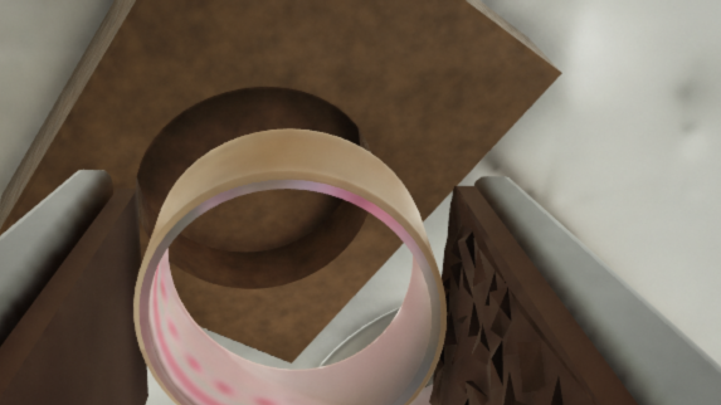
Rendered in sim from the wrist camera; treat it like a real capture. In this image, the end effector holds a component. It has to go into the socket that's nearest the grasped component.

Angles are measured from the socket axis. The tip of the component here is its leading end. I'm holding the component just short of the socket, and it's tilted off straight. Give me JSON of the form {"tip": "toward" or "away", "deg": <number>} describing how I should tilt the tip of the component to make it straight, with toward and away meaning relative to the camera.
{"tip": "toward", "deg": 18}
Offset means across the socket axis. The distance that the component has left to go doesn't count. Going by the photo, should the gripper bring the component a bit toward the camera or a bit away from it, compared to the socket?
A bit away from the camera, 11 mm.
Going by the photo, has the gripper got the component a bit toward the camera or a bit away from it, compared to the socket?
A bit toward the camera, 11 mm.
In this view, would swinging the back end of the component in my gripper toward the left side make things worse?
Yes
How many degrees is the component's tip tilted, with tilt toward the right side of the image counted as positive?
7°
